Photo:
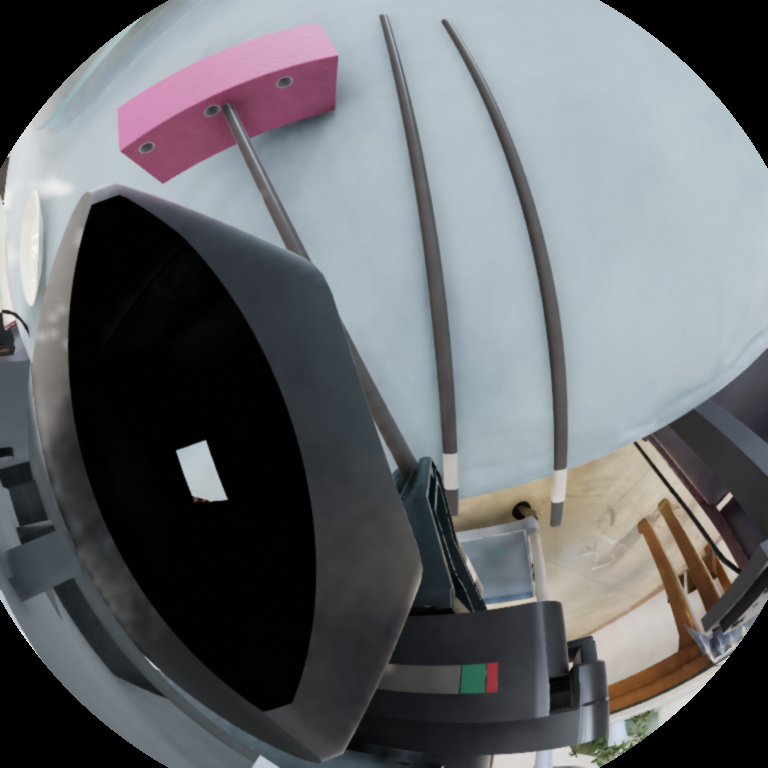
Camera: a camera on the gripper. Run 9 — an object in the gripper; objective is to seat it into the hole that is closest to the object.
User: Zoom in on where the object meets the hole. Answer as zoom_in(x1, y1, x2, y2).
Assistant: zoom_in(170, 50, 270, 150)
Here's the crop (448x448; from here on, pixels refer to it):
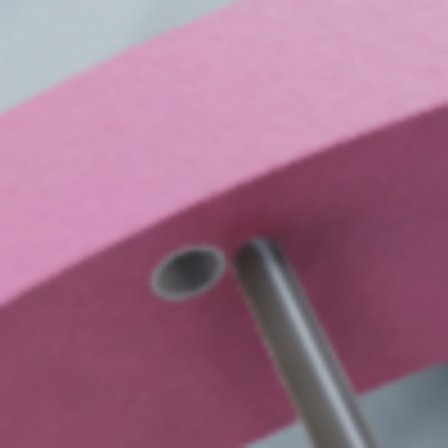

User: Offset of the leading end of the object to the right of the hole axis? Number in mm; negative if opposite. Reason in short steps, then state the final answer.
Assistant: Leading end at (252, 249), hole at (188, 272)
Gap along the axis ≈ 0.8 mm
Pushed straight in, it lands at (250, 243)
Its miss has a component of 68.0 px right
Scale that way ≈ 12.14 px/mm
Offset = 68.0 / 12.14 = 5.6 mm
Final answer: 5.6

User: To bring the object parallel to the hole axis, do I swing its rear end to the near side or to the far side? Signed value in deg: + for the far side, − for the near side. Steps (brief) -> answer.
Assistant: Leading end at (252, 249)
20 mm back along its center line: (323, 400)
If it were straight, that would be at (300, 401)
The difference has a component of 8.2 px to the far side
At about 7.06 px/mm, that's 8.2 / 7.06 = 1.2 mm
Its rear end leans asin(1.2 / 20) = 3° that way, so its leading end points to the near side
Final answer: -3

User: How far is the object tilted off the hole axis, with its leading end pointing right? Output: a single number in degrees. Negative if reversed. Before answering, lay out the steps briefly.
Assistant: Leading end at (252, 249)
20 mm back along its center line: (323, 400)
If it were straight, that would be at (300, 401)
The difference has a component of 23.4 px right
At about 12.93 px/mm, that's 23.4 / 12.93 = 1.8 mm
Its rear end leans asin(1.8 / 20) = 5° that way, so its leading end points left
Final answer: -5

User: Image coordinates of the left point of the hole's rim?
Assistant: (157, 285)

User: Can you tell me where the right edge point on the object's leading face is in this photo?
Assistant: (277, 238)

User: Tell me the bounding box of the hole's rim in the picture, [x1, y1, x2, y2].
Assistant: [156, 249, 220, 294]

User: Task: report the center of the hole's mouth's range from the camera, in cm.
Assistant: 13.5 cm

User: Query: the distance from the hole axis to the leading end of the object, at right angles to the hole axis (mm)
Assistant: 5.6
